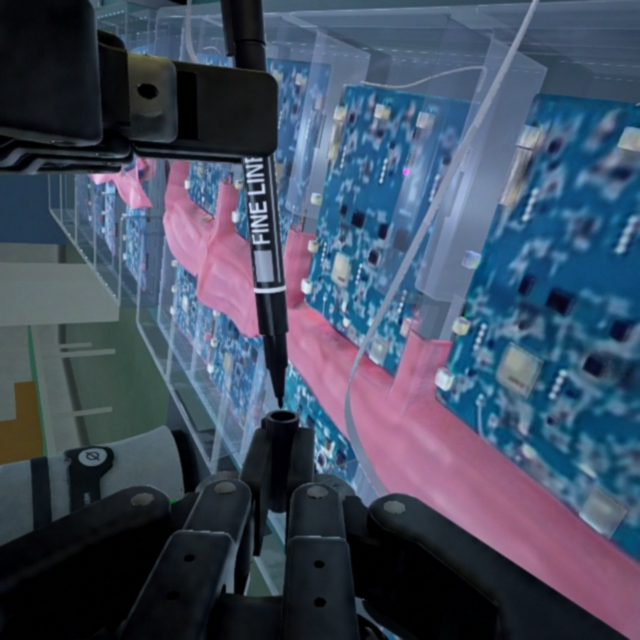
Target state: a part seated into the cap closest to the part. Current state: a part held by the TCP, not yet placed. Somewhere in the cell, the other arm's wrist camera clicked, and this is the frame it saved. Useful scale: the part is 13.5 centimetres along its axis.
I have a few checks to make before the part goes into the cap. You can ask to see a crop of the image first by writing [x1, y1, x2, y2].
[230, 340, 340, 450]
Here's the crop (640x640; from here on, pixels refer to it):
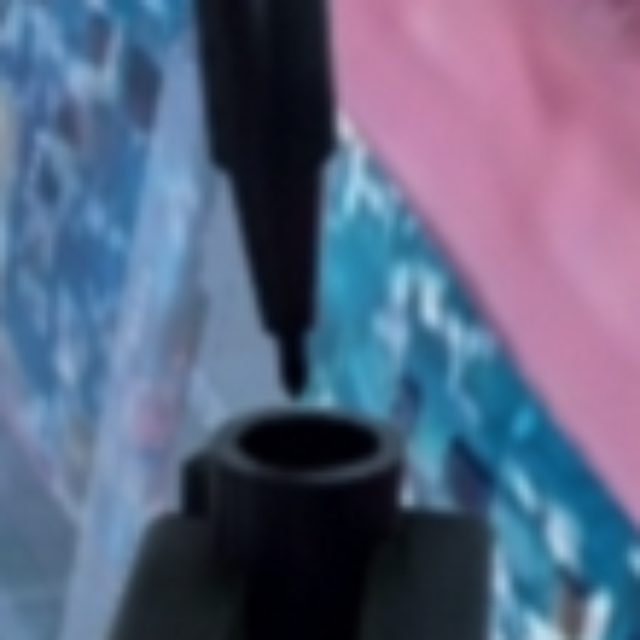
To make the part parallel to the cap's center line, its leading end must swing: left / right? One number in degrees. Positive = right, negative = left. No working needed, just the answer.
-6
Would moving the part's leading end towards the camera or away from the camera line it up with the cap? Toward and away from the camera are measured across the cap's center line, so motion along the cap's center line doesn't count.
towards
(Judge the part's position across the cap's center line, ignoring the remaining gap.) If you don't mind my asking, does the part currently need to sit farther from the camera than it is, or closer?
closer
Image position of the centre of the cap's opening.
(308, 443)
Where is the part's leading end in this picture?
(296, 399)
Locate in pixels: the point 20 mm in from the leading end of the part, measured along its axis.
(266, 64)
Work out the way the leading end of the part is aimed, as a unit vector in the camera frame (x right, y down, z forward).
[0.06, 0.97, 0.24]
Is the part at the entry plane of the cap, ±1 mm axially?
yes
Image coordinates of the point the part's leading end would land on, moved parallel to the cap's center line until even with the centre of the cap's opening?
(295, 412)
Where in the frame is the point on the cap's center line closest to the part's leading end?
(308, 430)
